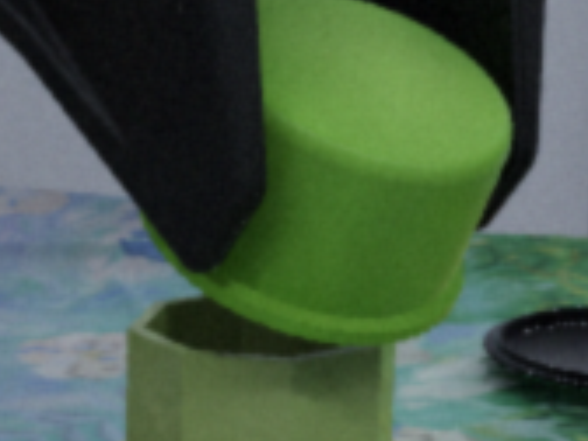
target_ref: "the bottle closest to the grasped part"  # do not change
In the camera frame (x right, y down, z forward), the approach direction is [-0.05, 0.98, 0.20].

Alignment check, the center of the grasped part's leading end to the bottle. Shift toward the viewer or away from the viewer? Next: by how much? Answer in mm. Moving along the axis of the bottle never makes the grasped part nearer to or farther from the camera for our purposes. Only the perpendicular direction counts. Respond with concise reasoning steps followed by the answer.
Lower end at (301, 234), bottle at (263, 323)
Gap along the axis ≈ 9.9 mm
Pushed straight on, it lands at (298, 332)
Its miss has a component of 8.2 px toward the viewer
Scale that way ≈ 2.73 px/mm
Offset = 8.2 / 2.73 = 3.0 mm
=> Away, 3.0 mm
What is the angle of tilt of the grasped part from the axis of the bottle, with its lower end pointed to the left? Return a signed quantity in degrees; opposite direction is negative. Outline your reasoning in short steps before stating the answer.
Lower end at (301, 234)
10 mm back along its center line: (334, 151)
If it were straight, that would be at (304, 132)
The difference has a component of 30.1 px to the right
At about 10.52 px/mm, that's 30.1 / 10.52 = 2.9 mm
Its tail end leans asin(2.9 / 10) = 17° that way, so its lower end points to the left
=> 17
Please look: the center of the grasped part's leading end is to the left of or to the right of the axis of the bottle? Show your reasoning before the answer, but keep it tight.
Lower end at (301, 234), bottle at (263, 323)
Gap along the axis ≈ 9.9 mm
Pushed straight on, it lands at (298, 332)
Its miss has a component of 34.8 px to the right
Scale that way ≈ 10.21 px/mm
Offset = 34.8 / 10.21 = 3.4 mm
=> Right
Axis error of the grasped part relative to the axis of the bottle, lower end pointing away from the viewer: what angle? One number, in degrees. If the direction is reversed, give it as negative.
22
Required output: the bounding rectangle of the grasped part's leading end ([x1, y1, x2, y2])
[137, 132, 459, 346]
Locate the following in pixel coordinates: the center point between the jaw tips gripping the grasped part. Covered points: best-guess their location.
(384, 211)
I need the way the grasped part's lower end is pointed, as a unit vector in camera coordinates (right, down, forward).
[-0.37, 0.79, 0.49]
